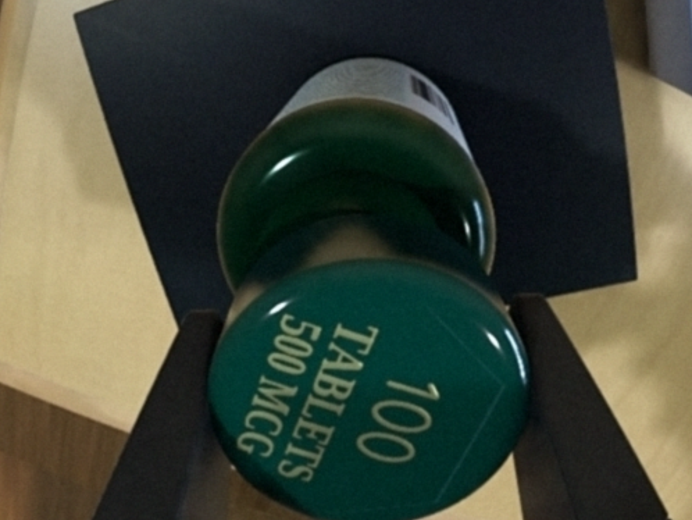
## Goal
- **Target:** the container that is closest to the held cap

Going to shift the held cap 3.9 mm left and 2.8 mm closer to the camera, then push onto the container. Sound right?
No. Swing the held cap's rear end 4° left, pivoting on its leading end. Then make that move, and push it straight on.
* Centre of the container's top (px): (343, 309)
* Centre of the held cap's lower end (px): (367, 343)
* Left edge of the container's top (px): (238, 295)
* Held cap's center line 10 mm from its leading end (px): (368, 382)
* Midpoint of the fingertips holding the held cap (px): (354, 317)
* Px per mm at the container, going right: 6.9
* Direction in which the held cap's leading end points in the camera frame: [0.02, -0.41, 0.91]
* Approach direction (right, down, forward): [0.09, -0.41, 0.91]
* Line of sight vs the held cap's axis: 30°
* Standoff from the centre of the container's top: 4.2 mm
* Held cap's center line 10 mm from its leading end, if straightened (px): (363, 382)
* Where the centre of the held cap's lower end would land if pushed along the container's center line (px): (368, 329)
